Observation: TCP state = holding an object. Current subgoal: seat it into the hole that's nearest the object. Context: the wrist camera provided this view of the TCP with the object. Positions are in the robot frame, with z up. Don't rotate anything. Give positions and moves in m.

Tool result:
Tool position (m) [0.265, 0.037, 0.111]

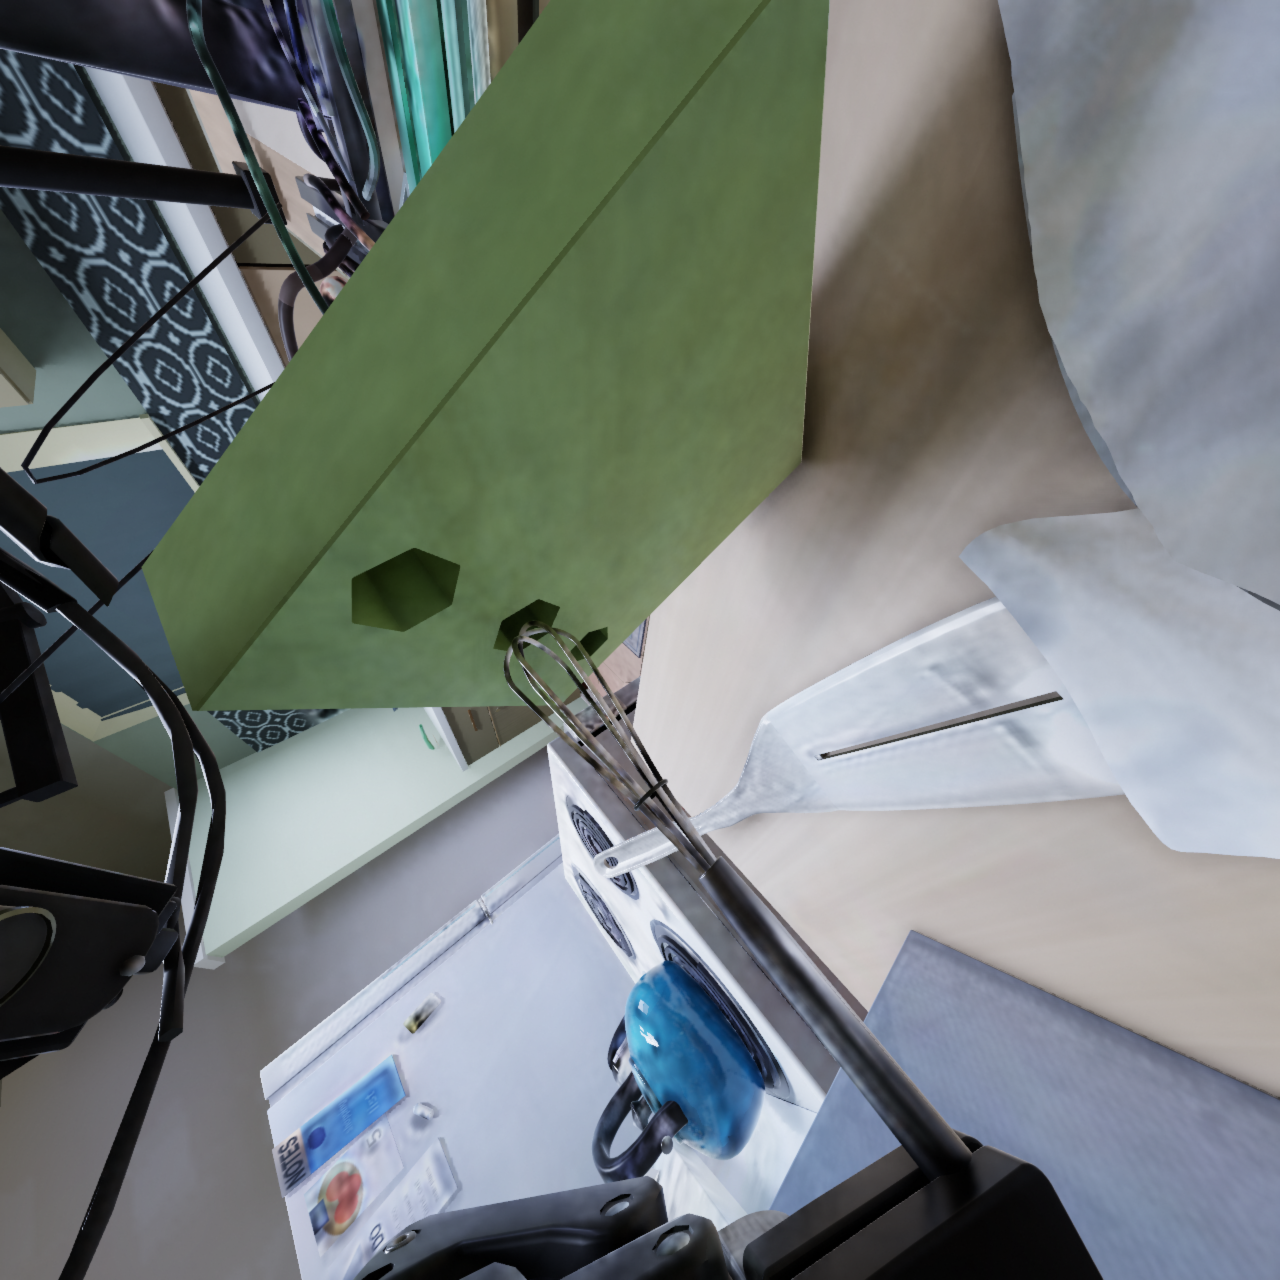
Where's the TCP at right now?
[0.265, 0.037, 0.111]
